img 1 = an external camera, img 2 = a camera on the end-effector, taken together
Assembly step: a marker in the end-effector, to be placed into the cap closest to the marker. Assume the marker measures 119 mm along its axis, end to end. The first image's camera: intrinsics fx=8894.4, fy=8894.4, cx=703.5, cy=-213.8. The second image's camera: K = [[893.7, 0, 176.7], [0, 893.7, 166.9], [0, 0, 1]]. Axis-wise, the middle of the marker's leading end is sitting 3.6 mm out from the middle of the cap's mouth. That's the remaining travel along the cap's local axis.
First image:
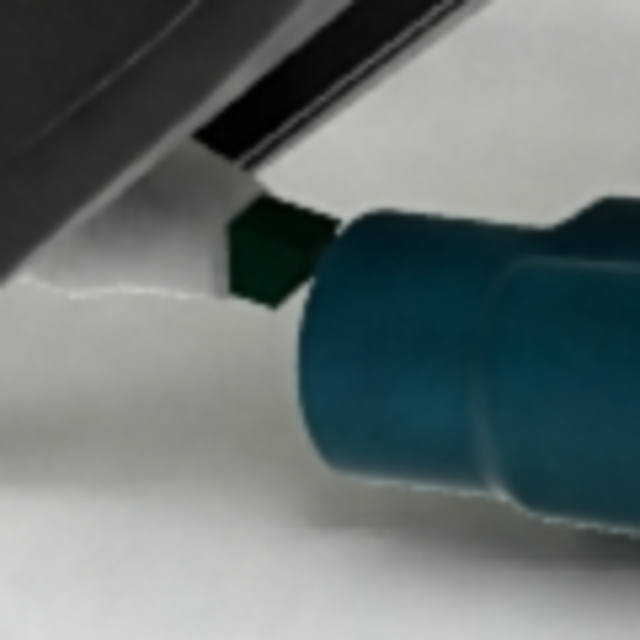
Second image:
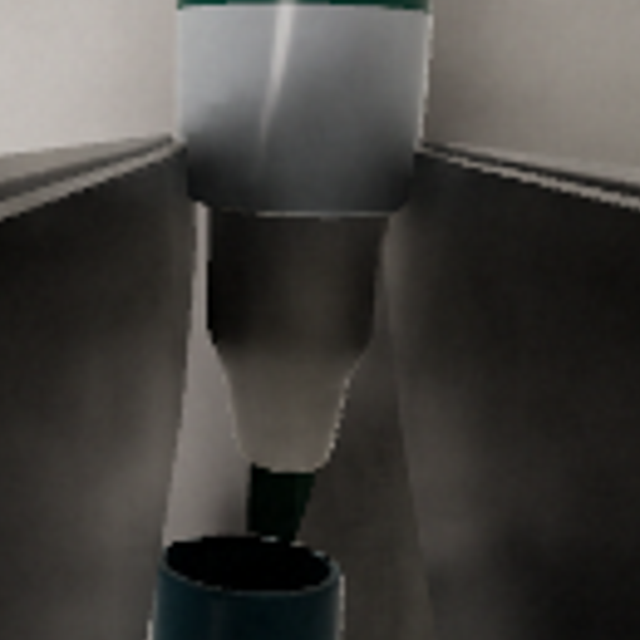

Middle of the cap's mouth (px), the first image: [366, 344]
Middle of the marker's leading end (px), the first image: [327, 260]
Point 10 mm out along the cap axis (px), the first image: [203, 324]
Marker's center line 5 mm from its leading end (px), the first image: [247, 232]
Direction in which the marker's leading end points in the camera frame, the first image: [0.85, 0.27, -0.45]
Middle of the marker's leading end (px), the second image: [276, 528]
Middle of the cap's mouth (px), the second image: [247, 561]
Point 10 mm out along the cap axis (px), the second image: [252, 424]
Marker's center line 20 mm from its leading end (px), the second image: [288, 247]
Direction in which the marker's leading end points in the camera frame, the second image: [-0.03, 1.00, 0.09]
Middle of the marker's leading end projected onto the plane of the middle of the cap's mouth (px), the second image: [275, 581]
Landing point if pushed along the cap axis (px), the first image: [385, 267]

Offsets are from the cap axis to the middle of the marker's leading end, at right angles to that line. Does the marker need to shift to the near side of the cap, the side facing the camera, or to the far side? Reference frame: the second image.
far

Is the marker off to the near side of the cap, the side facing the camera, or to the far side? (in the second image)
near

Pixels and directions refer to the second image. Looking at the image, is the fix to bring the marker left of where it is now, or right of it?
The fix is to bring it left.

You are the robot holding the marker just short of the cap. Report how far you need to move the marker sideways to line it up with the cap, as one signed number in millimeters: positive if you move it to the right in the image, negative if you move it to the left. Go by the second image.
-2 mm

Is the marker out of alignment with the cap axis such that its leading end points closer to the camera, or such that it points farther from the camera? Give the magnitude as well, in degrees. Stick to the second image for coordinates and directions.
11° farther
